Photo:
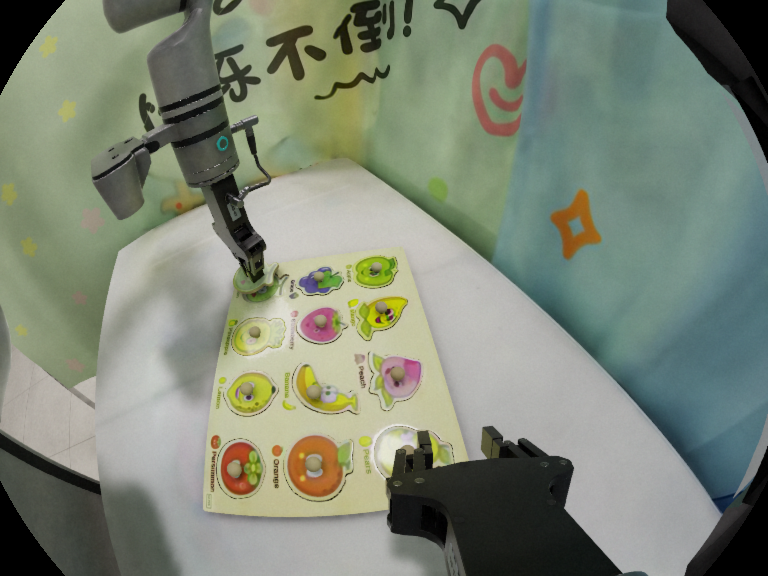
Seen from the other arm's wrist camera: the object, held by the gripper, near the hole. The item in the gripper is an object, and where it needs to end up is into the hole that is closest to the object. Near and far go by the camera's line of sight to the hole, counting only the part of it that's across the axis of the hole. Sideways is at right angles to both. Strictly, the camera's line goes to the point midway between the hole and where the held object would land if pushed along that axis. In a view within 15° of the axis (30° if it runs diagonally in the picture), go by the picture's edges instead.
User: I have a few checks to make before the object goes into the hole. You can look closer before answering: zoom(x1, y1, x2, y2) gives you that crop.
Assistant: zoom(200, 230, 310, 340)
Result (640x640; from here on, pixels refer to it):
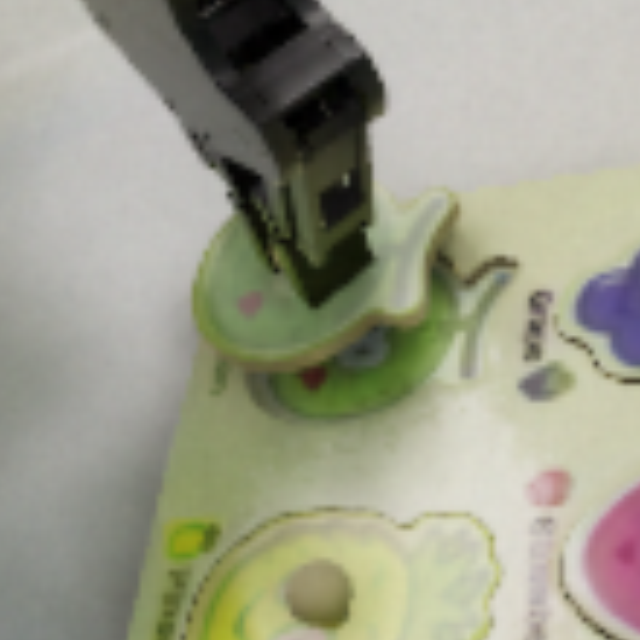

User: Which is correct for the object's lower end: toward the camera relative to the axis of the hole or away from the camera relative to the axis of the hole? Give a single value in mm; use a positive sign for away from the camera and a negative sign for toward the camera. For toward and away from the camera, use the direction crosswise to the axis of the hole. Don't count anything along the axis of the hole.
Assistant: 17.7

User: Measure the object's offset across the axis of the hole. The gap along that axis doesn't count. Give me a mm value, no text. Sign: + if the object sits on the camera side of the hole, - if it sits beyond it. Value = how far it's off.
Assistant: -17.7

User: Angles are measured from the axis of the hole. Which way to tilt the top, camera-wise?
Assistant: Away from the camera.

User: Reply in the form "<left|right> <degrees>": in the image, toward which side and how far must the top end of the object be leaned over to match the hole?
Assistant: right 2

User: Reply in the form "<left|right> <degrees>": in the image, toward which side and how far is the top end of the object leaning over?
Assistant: left 2

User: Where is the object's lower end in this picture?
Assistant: [329, 268]

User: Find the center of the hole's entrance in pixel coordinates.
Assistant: [381, 324]

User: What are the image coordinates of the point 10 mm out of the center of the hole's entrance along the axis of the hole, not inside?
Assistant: [367, 290]

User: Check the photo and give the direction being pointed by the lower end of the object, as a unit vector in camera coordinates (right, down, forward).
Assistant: [0.02, 0.63, 0.78]

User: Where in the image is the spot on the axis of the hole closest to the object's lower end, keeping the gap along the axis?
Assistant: [373, 304]
